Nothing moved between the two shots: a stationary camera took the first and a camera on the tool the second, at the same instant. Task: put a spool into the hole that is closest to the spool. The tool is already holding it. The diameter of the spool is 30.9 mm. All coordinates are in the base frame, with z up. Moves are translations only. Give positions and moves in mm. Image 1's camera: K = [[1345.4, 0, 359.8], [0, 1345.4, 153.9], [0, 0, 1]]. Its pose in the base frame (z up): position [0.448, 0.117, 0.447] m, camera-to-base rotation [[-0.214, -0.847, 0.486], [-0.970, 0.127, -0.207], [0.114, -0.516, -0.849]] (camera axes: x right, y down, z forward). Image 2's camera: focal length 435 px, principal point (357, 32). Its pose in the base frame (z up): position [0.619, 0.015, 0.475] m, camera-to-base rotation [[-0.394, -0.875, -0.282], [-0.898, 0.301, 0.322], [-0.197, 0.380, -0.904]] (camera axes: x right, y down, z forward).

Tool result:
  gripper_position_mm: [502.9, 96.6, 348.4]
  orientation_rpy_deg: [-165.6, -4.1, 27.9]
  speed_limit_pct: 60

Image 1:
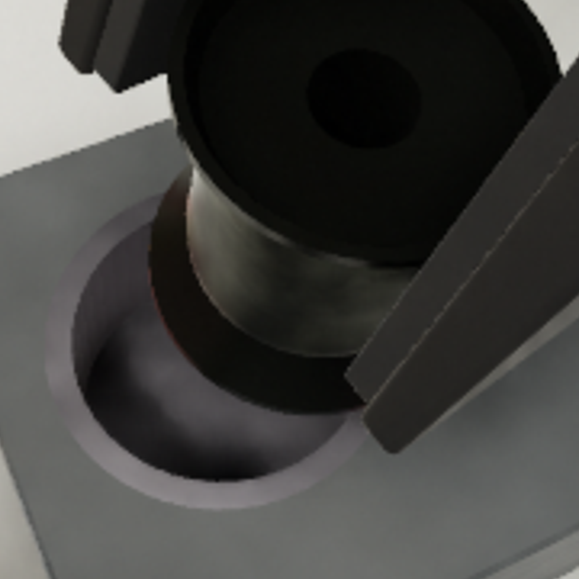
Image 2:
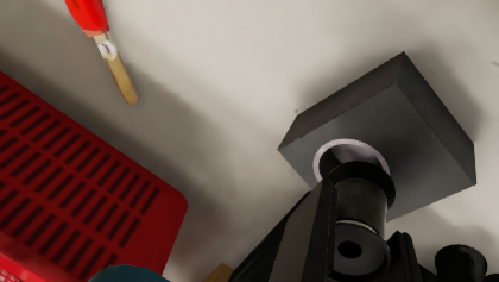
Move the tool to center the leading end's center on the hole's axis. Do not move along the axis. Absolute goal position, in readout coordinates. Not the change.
[502.7, 104.6, 348.4]
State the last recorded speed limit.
60%
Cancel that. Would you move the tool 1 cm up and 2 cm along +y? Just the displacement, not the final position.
[0.0, 20.0, 10.0]
